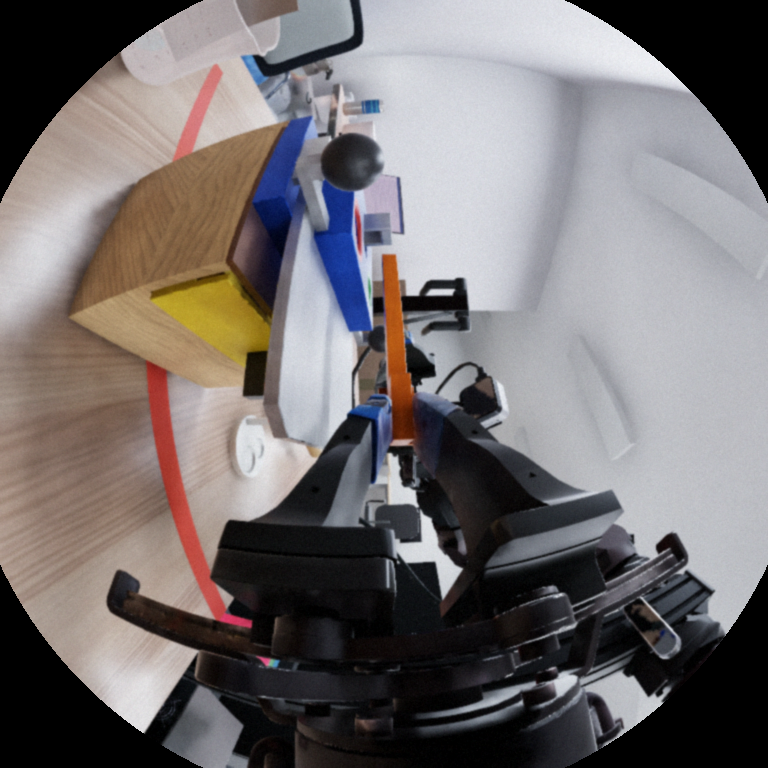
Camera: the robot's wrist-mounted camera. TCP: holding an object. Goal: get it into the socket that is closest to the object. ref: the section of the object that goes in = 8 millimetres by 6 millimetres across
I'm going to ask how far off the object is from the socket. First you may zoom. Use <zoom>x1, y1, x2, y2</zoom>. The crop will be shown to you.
<zoom>340, 190, 440, 290</zoom>
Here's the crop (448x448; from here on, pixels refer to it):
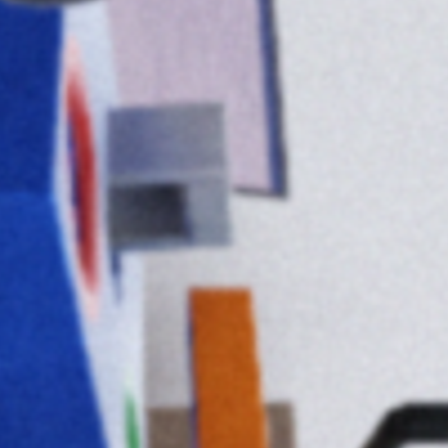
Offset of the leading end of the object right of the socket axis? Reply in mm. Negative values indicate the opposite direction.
10
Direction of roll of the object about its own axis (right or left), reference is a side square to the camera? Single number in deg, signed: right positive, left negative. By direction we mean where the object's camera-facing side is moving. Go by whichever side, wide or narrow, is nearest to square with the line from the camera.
6
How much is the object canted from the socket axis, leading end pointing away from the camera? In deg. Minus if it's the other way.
2
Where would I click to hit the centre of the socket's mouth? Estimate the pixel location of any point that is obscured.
[141, 213]
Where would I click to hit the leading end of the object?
[219, 298]
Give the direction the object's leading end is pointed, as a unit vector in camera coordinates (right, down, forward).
[-0.03, -0.95, 0.31]
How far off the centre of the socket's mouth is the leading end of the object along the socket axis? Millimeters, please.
16 mm
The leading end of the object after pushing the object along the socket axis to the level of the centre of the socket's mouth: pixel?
[214, 209]
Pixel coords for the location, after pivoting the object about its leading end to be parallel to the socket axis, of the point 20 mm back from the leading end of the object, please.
[225, 423]
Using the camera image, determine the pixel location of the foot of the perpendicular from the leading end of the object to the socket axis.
[142, 302]
